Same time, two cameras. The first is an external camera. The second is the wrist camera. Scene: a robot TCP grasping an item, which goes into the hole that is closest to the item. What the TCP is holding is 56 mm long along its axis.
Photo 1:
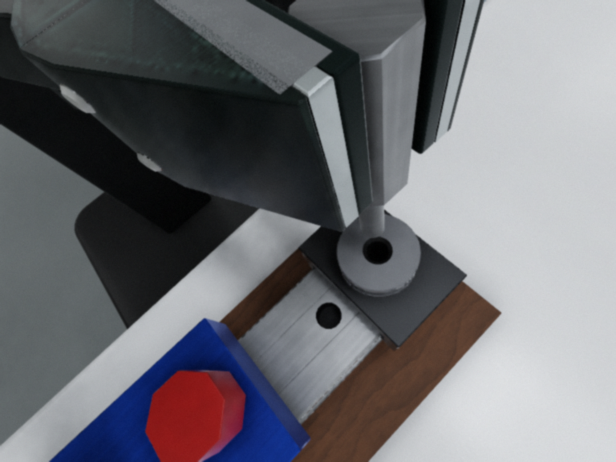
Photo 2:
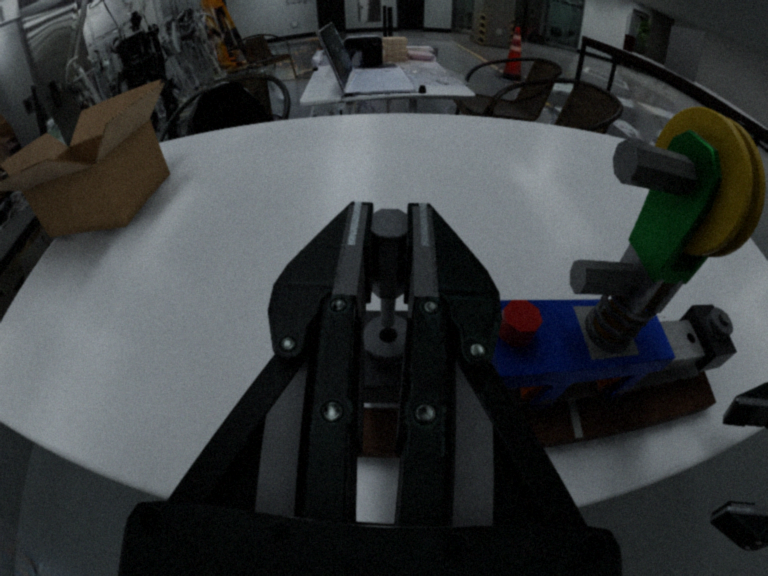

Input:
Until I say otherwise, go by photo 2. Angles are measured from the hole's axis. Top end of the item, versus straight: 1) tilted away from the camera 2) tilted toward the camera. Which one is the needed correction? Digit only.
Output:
1
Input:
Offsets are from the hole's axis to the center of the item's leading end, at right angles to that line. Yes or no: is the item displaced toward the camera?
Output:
Yes
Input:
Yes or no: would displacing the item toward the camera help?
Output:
No
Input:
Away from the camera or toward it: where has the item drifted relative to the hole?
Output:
Toward it
